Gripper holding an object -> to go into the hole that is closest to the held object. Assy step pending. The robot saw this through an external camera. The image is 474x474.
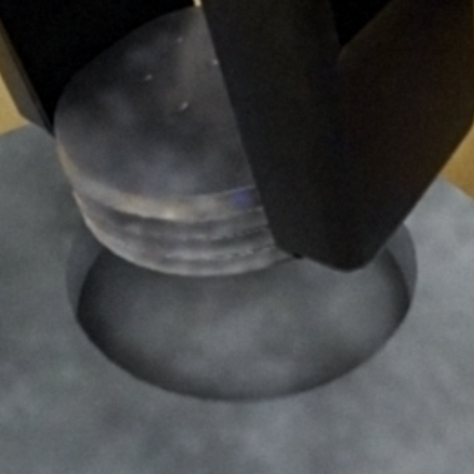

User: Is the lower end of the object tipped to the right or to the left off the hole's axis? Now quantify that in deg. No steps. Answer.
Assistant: Right, 8°
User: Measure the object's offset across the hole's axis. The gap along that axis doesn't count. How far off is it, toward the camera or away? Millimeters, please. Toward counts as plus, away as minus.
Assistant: -2 mm
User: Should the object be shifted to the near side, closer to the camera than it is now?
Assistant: Yes
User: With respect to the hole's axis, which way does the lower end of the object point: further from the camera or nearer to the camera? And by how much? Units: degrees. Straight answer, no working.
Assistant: Further, 1°
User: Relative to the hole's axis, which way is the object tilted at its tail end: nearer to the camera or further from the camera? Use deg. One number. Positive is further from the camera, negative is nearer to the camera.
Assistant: -1
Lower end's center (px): (232, 154)
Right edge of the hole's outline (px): (414, 245)
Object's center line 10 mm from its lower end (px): (213, 68)
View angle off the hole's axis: 44°
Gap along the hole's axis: 12 mm
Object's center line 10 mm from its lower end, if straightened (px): (229, 65)
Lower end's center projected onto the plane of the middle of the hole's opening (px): (236, 243)
